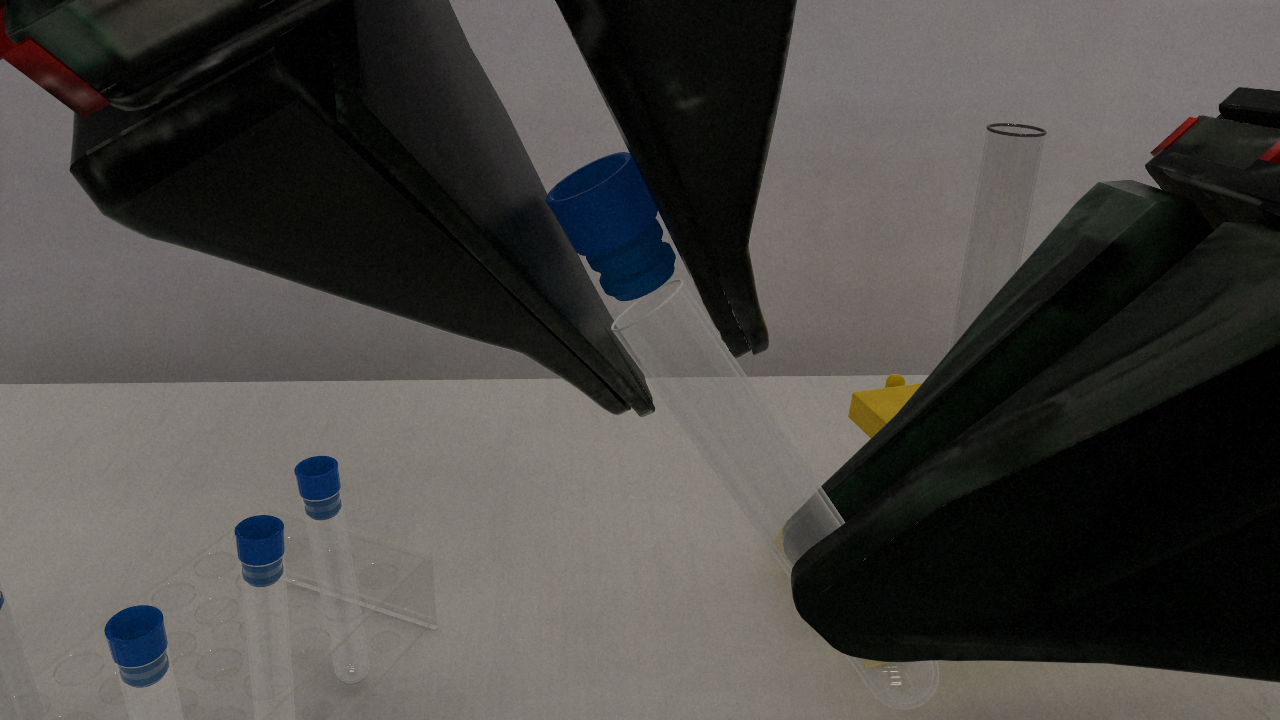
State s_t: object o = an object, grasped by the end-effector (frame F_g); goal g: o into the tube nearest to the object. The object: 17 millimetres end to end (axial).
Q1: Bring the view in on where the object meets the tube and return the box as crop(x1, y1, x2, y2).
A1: crop(540, 140, 750, 350)
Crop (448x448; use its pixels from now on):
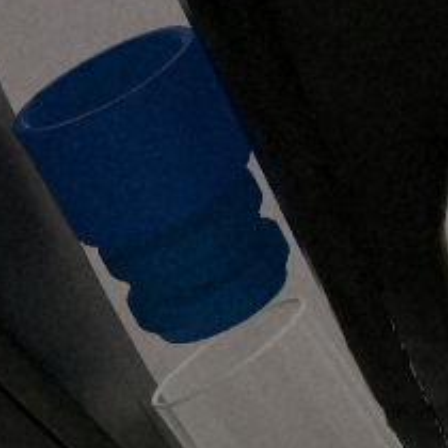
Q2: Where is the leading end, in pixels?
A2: [223, 302]
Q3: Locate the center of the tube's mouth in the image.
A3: [226, 350]
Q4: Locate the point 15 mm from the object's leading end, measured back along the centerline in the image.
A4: [115, 103]
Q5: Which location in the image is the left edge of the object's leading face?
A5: [149, 344]
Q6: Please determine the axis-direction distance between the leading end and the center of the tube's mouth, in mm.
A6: 3 mm
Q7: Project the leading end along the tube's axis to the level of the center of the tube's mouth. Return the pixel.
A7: [247, 337]
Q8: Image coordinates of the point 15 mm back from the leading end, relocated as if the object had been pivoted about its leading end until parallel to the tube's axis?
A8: [90, 110]
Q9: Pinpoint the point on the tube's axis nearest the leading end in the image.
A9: [203, 315]
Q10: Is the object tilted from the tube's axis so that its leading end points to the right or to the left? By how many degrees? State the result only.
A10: Left, 6°
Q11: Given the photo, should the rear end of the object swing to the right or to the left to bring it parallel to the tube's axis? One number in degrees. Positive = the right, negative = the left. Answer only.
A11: -6
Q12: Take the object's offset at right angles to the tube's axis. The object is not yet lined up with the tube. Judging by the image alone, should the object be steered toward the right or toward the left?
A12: Toward the left
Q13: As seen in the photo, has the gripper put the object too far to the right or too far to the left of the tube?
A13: It has put it too far to the right.
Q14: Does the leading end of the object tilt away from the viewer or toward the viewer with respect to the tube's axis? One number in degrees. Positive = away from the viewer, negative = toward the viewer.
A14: 11
